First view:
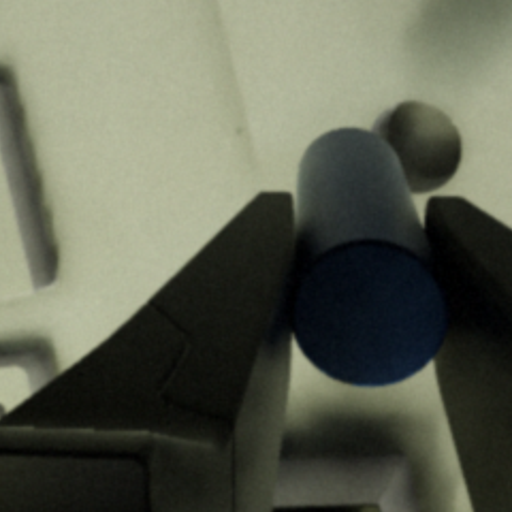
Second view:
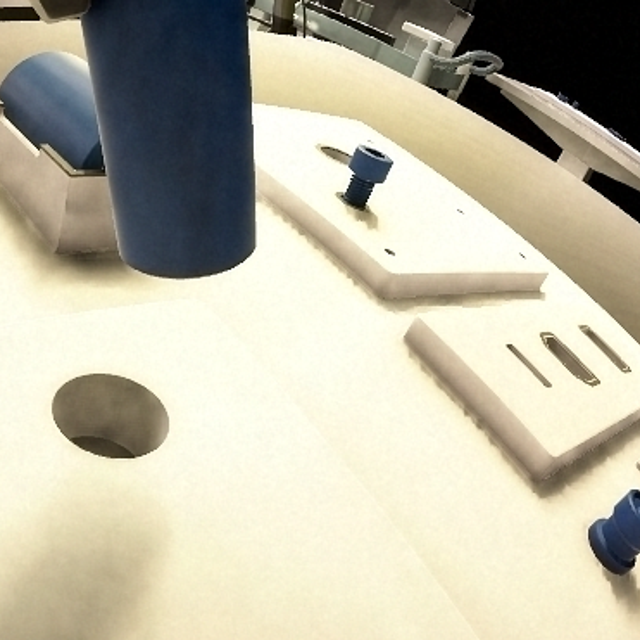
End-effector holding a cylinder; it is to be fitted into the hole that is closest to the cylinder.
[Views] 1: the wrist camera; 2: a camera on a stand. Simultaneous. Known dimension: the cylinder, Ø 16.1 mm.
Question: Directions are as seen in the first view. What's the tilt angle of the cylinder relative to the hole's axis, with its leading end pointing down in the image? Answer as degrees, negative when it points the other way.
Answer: -5
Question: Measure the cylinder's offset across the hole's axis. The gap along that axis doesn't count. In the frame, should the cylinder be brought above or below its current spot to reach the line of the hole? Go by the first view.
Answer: Above
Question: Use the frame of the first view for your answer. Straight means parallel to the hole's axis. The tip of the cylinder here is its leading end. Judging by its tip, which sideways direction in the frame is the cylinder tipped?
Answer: Left
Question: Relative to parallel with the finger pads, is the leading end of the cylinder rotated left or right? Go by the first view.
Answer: Right
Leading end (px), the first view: [349, 177]
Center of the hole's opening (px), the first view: [414, 146]
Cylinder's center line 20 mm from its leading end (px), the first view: [355, 220]
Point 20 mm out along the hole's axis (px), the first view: [386, 166]
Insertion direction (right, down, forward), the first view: [0.40, -0.09, 0.91]
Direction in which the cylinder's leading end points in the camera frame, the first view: [0.08, -0.19, 0.98]
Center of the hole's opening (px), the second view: [111, 413]
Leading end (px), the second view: [187, 246]
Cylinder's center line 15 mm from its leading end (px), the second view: [176, 126]
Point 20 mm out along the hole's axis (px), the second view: [143, 296]
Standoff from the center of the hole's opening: 27.0 mm
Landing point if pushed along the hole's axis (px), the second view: [136, 409]
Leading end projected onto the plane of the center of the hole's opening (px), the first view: [392, 149]
